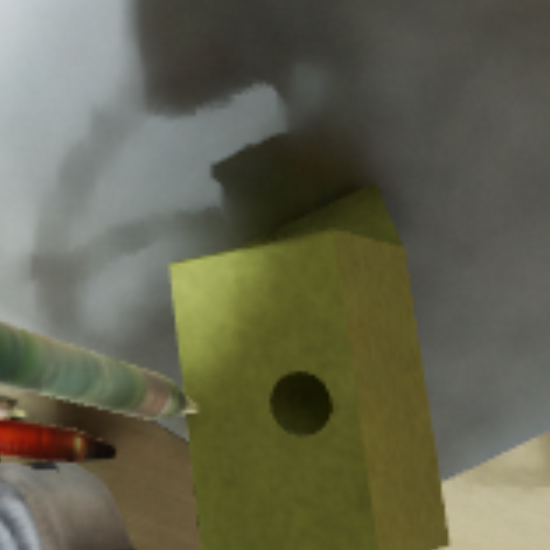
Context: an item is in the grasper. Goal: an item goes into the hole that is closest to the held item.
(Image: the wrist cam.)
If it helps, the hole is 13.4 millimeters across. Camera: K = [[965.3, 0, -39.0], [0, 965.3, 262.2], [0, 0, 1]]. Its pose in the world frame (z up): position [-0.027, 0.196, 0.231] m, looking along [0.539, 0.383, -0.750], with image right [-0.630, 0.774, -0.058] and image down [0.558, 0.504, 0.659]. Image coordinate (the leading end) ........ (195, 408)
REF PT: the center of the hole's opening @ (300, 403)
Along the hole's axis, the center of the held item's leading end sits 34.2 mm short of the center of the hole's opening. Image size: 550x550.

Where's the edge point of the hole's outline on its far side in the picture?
(270, 405)
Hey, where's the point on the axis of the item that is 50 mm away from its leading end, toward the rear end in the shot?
(58, 369)
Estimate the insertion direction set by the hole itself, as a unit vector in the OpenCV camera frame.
[0.69, 0.08, 0.72]
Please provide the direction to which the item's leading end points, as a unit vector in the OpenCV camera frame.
[0.60, 0.23, 0.77]
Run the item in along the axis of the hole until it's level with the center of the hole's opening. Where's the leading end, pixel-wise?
(277, 404)
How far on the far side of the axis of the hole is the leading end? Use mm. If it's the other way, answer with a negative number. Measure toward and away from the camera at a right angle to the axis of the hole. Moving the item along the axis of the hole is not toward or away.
5.2
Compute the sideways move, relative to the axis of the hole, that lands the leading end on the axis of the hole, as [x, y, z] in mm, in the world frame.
[-4.7, 1.2, 2.0]
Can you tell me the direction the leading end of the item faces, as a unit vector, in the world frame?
[0.17, 0.88, -0.45]
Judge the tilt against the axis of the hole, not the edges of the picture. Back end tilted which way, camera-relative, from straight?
Toward the camera.
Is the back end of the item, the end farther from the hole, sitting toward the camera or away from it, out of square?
Toward the camera
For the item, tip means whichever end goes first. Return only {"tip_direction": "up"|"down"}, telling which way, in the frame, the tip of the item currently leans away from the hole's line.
{"tip_direction": "down"}
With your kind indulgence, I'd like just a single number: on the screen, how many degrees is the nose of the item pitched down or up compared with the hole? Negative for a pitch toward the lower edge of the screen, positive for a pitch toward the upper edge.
-8°
